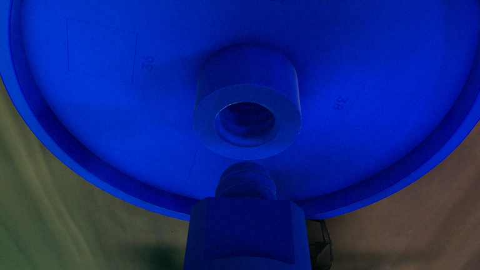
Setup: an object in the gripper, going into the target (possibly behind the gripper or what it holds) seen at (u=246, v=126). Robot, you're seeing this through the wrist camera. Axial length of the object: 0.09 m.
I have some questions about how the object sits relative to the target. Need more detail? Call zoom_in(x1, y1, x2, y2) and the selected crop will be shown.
zoom_in(110, 30, 350, 270)
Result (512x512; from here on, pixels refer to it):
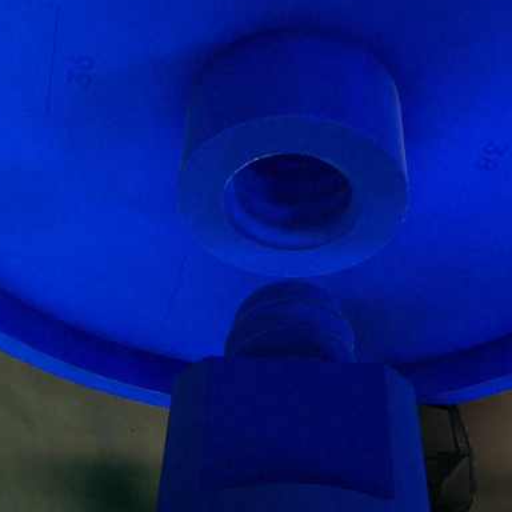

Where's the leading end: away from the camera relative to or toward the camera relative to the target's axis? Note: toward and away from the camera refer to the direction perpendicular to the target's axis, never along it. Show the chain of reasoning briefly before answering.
Leading end at x=290, y=311, target at x=291, y=205
Gap along the axis ≈ 21.5 mm
Pushed straight in, it lands at x=291, y=221
Its miss has a component of 16.5 px away from the camera
Scale that way ≈ 3.64 px/mm
Offset = 16.5 / 3.64 = 4.5 mm
=> away

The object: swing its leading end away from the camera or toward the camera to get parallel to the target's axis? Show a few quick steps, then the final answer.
If it were straight, the object would be seen about 53° from end-on
It's seen about 46° from end-on
Its back end leans 53 - 46 = 7° toward the camera, so its leading end points away from the camera
=> toward

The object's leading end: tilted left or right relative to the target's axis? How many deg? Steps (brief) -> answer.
Leading end at x=290, y=311
30 mm back along its center line: x=289, y=454
If it were straight, that would be at x=287, y=467
The difference has a component of 1.7 px right
At about 6.58 px/mm, that's 1.7 / 6.58 = 0.3 mm
Its back end leans asin(0.3 / 30) = 1° that way, so its leading end points left
=> left, 1 degree
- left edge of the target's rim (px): x=222, y=204
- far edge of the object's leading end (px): x=289, y=345
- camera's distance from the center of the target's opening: 17.5 cm
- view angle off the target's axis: 46 degrees
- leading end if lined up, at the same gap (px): x=289, y=295
